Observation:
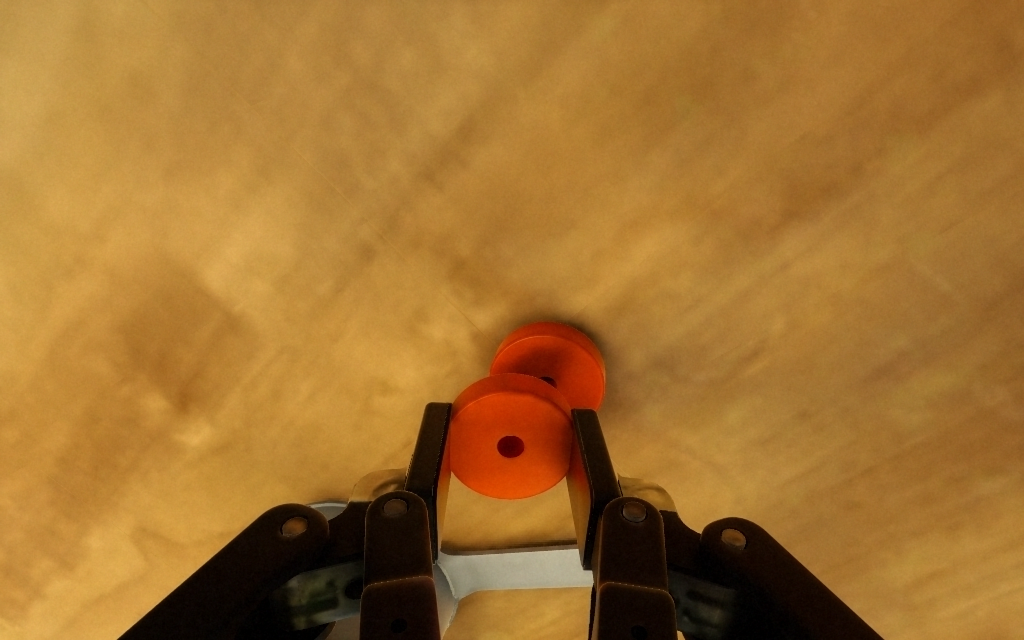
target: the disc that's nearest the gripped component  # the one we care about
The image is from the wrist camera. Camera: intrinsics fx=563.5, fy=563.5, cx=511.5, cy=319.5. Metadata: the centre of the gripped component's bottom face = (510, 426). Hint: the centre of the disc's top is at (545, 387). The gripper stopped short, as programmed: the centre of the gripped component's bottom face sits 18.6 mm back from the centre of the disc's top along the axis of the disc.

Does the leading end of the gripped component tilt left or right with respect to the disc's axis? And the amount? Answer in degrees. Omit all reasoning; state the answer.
left, 10°
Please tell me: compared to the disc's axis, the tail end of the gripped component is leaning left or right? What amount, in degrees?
right, 10°
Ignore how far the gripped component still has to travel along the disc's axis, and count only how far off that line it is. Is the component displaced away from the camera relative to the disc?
Yes
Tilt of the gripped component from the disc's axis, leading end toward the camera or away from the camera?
away
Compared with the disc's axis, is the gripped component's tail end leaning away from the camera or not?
no
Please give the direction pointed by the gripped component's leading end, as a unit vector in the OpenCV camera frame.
[-0.01, -0.42, 0.91]
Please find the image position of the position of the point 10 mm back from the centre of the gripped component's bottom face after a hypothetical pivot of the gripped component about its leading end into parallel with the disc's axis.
(504, 448)
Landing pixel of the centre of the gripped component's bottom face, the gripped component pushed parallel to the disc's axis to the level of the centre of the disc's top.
(520, 391)
